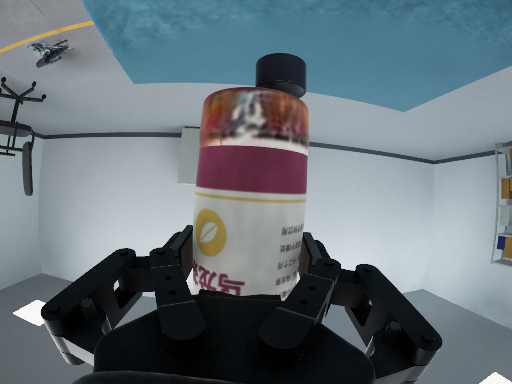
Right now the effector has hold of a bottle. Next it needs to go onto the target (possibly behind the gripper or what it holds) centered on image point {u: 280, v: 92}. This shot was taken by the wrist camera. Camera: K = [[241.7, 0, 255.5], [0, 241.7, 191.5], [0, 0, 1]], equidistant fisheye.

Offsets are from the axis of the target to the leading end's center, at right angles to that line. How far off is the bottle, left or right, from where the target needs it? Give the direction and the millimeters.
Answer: 14.3 mm left

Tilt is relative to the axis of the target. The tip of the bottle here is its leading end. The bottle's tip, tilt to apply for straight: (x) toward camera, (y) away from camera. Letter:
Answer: y

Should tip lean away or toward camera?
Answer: away

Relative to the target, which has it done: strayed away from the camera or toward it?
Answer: away

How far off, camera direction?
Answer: 5.0 mm too far from the camera.
